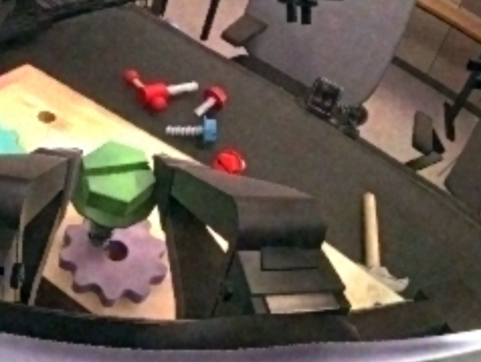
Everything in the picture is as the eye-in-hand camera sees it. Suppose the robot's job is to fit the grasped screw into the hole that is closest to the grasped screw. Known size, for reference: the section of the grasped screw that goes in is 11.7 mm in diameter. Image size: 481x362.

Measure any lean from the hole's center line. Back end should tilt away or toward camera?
away
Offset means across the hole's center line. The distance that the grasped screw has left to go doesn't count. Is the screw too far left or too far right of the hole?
left
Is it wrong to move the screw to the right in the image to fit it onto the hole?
No
